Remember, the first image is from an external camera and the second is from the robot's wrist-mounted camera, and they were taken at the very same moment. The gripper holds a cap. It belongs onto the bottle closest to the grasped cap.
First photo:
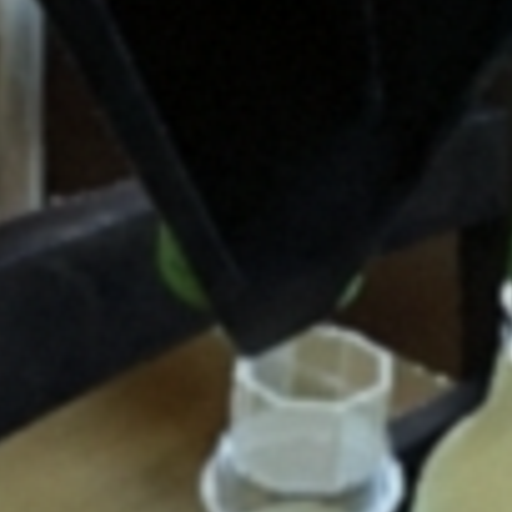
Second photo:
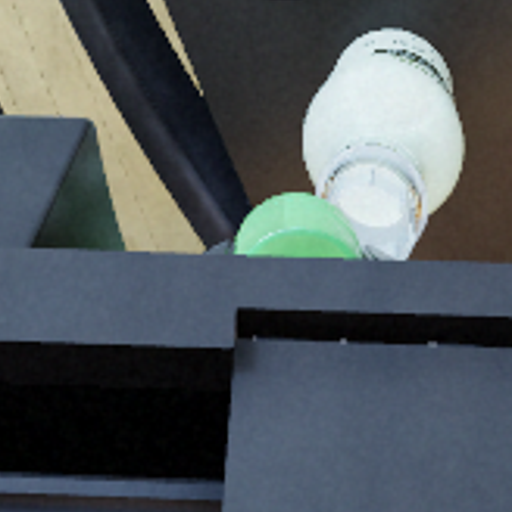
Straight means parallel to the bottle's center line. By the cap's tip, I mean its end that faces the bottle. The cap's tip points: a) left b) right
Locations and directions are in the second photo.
a

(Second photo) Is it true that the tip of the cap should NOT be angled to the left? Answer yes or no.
yes

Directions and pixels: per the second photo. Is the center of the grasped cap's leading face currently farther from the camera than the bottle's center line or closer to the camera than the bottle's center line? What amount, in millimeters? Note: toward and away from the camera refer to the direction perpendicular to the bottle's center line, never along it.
farther, 6 mm

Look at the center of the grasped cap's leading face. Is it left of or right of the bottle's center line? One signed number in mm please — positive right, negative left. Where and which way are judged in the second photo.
-12

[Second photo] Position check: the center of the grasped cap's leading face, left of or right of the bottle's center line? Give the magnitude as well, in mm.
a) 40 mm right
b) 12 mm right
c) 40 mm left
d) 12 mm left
d
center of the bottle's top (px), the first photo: (316, 365)
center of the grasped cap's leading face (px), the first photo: (262, 263)
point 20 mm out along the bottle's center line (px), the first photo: (330, 226)
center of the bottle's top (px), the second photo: (366, 232)
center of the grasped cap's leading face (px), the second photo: (297, 256)
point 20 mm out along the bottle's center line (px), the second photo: (358, 274)
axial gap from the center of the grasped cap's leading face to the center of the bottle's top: 9 mm
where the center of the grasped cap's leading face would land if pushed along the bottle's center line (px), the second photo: (303, 238)
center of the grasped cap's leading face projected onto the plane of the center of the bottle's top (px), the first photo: (258, 320)

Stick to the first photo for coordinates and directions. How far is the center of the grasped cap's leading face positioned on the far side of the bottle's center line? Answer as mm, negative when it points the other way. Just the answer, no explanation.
11

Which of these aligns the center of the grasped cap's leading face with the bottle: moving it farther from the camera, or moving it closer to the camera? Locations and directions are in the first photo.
closer
